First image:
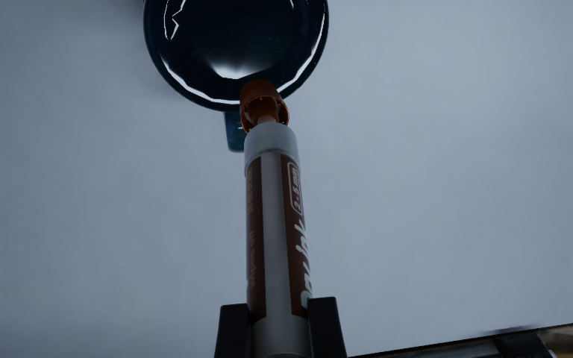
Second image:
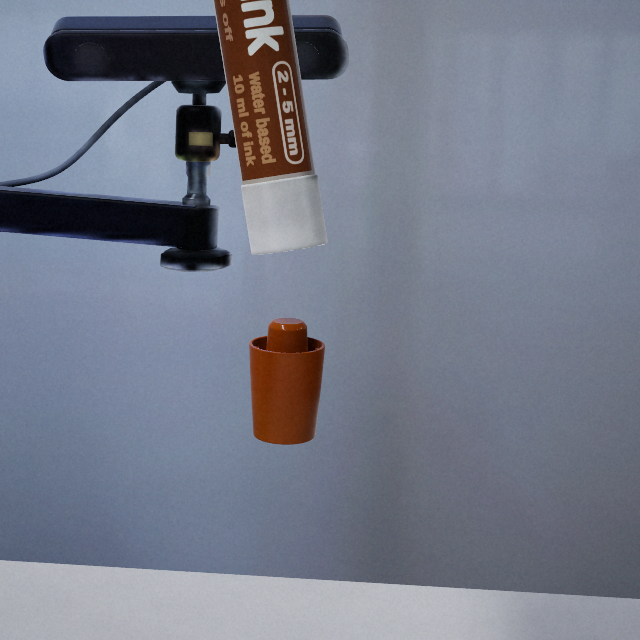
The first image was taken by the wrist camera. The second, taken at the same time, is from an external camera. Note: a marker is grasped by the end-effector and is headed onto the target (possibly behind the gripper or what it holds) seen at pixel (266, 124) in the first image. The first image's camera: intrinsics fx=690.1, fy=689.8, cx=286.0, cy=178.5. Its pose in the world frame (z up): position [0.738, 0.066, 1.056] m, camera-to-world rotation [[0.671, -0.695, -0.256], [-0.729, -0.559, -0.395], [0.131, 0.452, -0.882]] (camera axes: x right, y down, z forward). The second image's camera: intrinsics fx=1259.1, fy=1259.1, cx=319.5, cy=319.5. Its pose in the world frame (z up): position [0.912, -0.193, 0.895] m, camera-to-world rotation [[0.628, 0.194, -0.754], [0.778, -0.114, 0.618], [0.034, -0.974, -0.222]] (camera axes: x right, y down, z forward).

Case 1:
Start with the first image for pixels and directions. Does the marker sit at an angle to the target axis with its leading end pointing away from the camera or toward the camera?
Toward
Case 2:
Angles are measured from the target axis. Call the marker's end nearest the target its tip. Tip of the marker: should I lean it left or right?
Left.
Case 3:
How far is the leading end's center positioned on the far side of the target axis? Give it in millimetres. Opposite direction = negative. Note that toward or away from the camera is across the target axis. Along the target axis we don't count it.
0.0
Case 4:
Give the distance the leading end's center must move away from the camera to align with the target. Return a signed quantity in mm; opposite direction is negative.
0.0
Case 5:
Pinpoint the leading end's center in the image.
(270, 143)
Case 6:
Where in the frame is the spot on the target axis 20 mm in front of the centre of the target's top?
(272, 147)
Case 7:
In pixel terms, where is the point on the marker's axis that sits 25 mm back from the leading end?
(273, 191)
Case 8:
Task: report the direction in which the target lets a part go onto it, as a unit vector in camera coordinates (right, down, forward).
[-0.13, -0.45, 0.88]
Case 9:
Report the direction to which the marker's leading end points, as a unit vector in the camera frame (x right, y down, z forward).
[-0.05, -0.62, 0.78]
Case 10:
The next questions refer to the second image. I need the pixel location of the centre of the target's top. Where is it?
(287, 320)
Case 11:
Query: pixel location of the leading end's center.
(289, 248)
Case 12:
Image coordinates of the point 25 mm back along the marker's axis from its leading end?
(273, 141)
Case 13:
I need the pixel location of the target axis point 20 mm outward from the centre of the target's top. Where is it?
(290, 236)
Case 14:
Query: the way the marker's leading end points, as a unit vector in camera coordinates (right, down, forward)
[0.15, 0.98, 0.11]
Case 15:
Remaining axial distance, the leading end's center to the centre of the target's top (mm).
17.1 mm
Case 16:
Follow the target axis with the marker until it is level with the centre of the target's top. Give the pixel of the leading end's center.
(287, 320)
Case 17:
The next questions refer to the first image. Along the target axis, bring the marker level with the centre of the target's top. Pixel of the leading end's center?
(265, 124)
